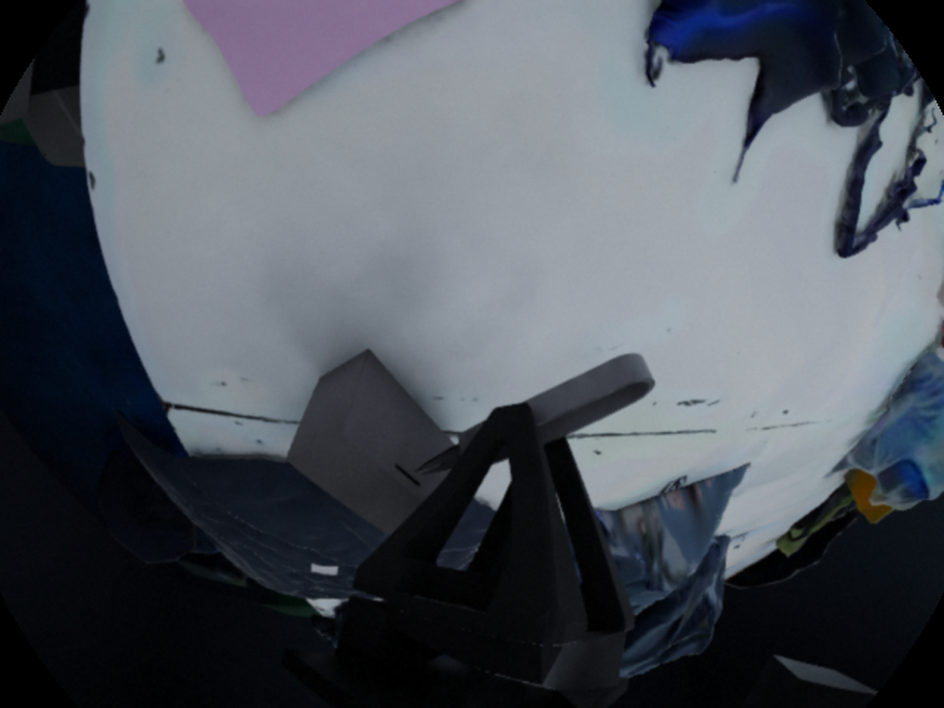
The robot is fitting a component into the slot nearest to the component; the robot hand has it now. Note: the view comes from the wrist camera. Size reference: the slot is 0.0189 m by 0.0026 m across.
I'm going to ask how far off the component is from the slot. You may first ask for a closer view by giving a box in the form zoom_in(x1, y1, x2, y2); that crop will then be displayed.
zoom_in(340, 400, 490, 550)
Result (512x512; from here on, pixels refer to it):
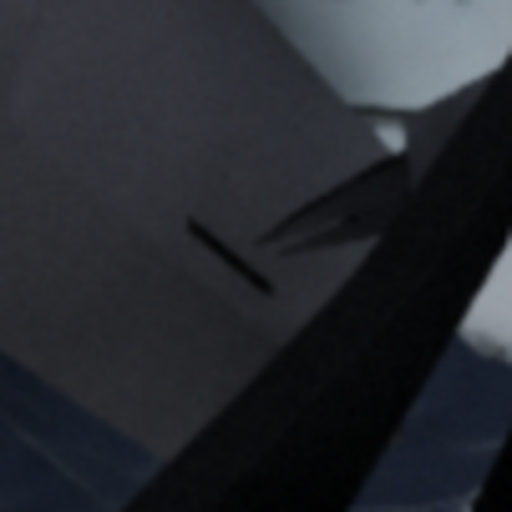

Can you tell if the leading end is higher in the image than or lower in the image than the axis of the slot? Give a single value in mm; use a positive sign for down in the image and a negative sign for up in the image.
0.5

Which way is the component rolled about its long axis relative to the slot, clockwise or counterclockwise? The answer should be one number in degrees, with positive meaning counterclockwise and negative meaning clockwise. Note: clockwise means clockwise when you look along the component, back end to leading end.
15.0

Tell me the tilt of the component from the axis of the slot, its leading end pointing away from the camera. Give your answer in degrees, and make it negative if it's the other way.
8.6

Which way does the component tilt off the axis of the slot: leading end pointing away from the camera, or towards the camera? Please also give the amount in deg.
8.6° away

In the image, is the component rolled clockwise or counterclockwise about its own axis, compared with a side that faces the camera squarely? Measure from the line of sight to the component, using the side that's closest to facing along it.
Clockwise

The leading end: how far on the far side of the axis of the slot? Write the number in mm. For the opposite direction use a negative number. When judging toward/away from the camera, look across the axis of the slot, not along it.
-0.2

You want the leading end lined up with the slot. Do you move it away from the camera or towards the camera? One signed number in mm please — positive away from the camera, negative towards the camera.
0.2
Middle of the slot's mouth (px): x=231, y=259
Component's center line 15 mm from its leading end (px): x=350, y=218
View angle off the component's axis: 51.5°
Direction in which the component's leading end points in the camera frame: [-0.81, 0.45, 0.38]
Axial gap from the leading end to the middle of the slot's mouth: 4.9 mm
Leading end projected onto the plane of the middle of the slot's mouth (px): x=232, y=262
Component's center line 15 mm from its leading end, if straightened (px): x=358, y=215
